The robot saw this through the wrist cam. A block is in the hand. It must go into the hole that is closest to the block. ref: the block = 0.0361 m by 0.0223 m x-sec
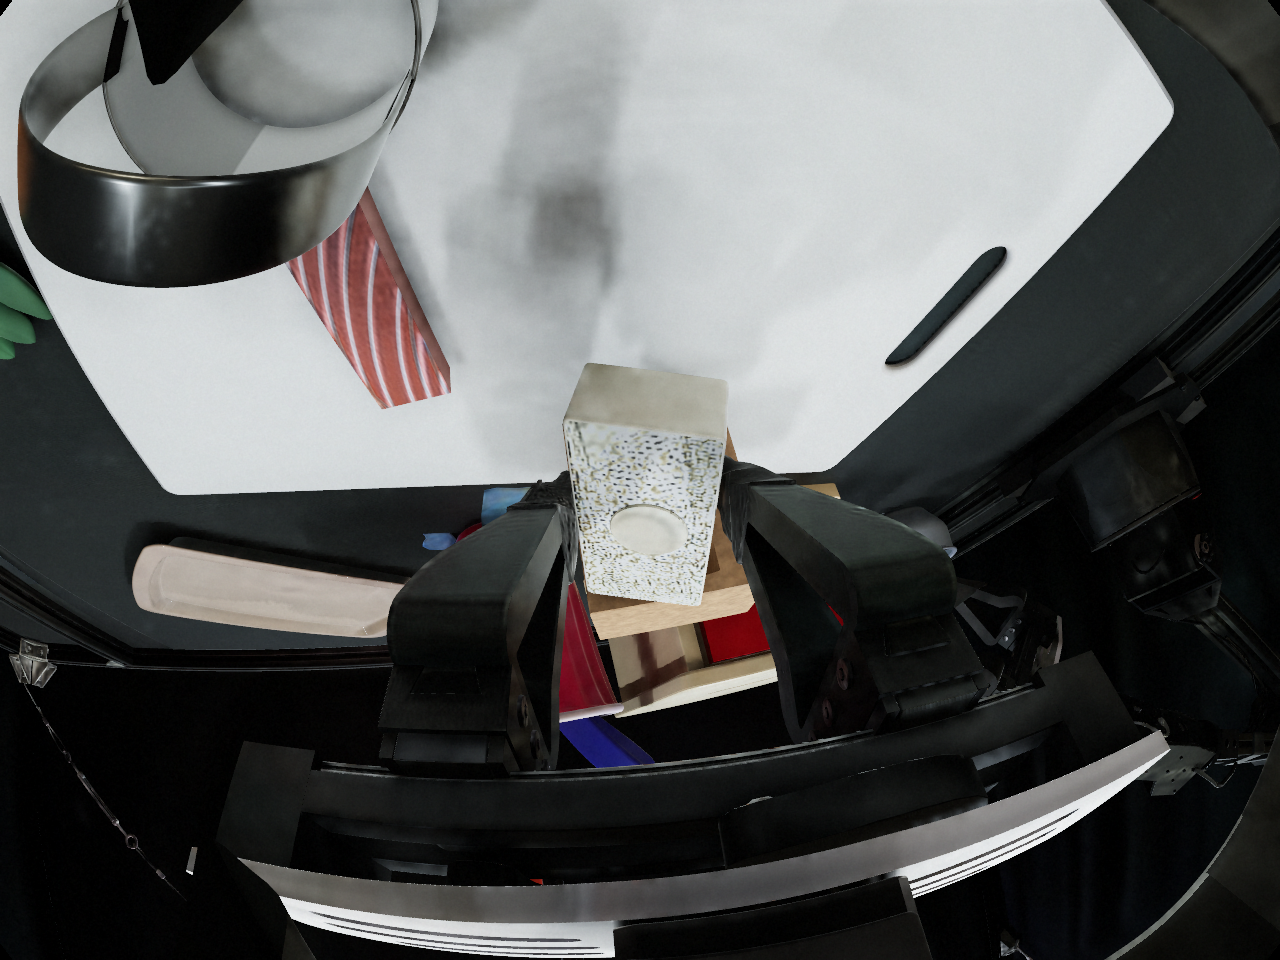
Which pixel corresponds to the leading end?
(648, 572)
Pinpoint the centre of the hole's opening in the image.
(662, 551)
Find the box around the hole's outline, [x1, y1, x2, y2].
[605, 512, 720, 591]
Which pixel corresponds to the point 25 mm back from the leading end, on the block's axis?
(648, 525)
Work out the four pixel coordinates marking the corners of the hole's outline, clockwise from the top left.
(605, 530), (705, 512), (720, 572), (615, 591)
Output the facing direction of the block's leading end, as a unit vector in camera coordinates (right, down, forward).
[0.01, 0.68, 0.73]
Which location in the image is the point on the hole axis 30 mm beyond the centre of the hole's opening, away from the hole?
(666, 518)
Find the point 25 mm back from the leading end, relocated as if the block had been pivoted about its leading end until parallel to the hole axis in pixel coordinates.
(649, 546)
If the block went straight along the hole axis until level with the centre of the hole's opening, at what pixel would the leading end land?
(647, 581)
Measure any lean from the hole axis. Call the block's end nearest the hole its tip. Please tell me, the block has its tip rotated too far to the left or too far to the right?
Too far to the right.
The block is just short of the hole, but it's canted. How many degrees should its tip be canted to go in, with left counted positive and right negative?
+2°
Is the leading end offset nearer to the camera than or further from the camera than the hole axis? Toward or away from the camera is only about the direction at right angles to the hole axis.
Nearer
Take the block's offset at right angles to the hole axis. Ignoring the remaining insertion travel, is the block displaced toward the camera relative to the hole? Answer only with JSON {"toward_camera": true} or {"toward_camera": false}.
{"toward_camera": true}
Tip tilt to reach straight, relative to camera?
16° away from the camera.
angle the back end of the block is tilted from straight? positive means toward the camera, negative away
-16°
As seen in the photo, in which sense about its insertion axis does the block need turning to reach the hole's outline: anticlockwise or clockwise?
anticlockwise
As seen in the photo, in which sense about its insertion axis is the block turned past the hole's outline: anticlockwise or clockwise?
clockwise
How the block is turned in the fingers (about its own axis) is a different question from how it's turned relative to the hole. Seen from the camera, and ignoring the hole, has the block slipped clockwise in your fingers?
Yes
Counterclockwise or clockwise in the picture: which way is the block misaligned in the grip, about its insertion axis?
clockwise
